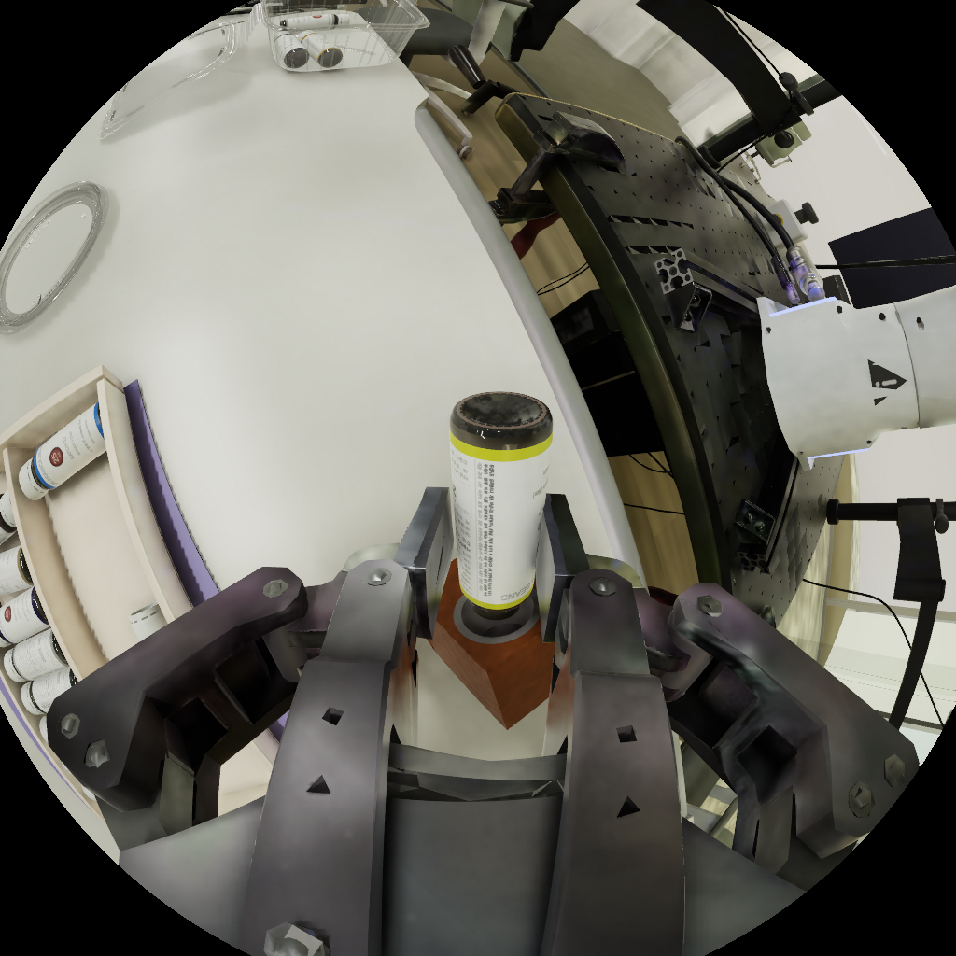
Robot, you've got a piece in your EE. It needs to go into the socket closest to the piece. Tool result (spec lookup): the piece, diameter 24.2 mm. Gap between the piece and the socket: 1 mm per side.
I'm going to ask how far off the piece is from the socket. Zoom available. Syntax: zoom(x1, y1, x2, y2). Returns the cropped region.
zoom(260, 390, 610, 740)
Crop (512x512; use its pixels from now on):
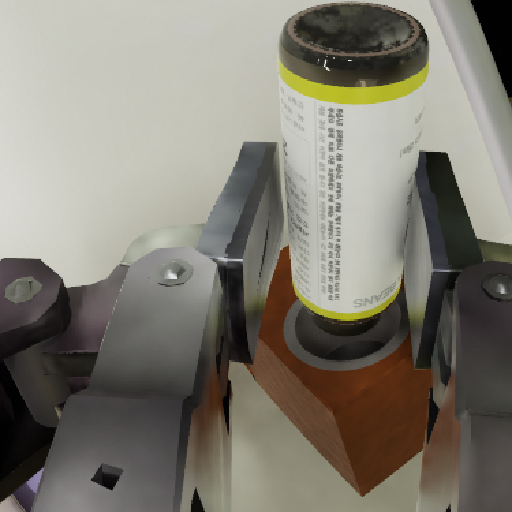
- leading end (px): [345, 304]
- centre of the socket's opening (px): [347, 319]
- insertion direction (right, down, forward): [0.19, 0.88, 0.44]
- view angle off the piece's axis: 36°
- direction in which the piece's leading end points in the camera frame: [0.01, 0.82, 0.57]
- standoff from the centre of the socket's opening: 5.4 mm
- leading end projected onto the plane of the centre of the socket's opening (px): [349, 319]
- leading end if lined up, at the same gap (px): [343, 304]

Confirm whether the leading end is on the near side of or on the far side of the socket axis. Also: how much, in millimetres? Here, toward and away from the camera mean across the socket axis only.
near side, 0.3 mm

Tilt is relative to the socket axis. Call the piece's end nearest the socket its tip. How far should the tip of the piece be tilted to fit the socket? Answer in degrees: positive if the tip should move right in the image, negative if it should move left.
+9°

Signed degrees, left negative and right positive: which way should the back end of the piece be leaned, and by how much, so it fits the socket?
-9°

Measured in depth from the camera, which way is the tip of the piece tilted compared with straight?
Away from the camera

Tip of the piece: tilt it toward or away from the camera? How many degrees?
Toward, 10°
